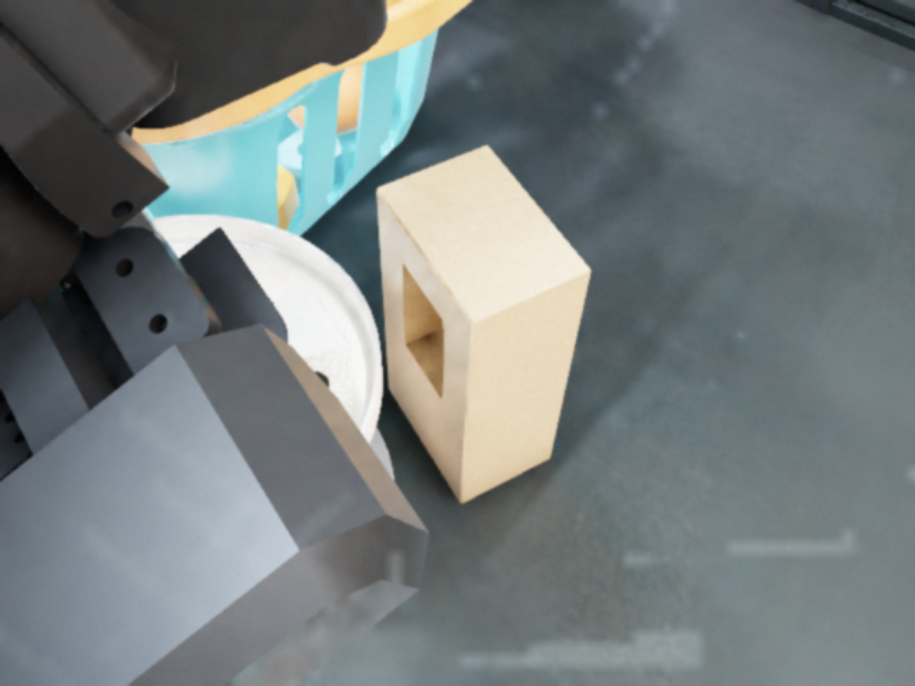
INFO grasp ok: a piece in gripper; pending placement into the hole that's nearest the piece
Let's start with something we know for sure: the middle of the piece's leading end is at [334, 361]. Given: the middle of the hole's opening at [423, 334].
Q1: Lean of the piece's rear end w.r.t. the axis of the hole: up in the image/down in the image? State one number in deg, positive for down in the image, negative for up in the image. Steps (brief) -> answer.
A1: Leading end at [334, 361]
10 mm back along its center line: [299, 373]
If it were straight, that would be at [299, 376]
The difference has a component of 2.3 px up in the image
At about 3.8 px/mm, that's 2.3 / 3.8 = 0.6 mm
Its rear end leans asin(0.6 / 10) = 3° that way, so its leading end points down in the image
Final answer: -3

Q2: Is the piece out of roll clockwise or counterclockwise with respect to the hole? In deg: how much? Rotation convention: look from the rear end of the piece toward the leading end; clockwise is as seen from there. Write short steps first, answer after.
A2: Across its leading end, its midline runs from [317, 335] to [351, 387]
Matched to the hole, that would run from [317, 333] to [351, 390]
So it's rolled about 6° counterclockwise
Final answer: counterclockwise, 6°

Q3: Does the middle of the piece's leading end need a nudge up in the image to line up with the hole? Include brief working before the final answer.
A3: Leading end at [334, 361], hole at [423, 334]
Gap along the axis ≈ 25.0 mm
Pushed straight in, it lands at [416, 324]
Its miss has a component of 11.3 px up in the image
Scale that way ≈ 3.65 px/mm
Offset = 11.3 / 3.65 = 3.1 mm
Final answer: no

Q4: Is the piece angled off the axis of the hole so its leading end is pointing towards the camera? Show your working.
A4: If it were straight, the piece would be seen about 79° from end-on
It's seen about 74° from end-on
Its rear end leans 79 - 74 = 5° towards the camera, so its leading end points away from the camera
Final answer: no
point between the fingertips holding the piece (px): [223, 366]
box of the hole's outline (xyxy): [401, 261, 444, 401]
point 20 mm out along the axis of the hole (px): [357, 363]
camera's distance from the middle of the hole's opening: 26.4 cm
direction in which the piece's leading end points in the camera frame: [0.86, -0.33, 0.39]
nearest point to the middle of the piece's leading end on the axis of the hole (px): [340, 371]
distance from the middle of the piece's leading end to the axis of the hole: 3.8 mm
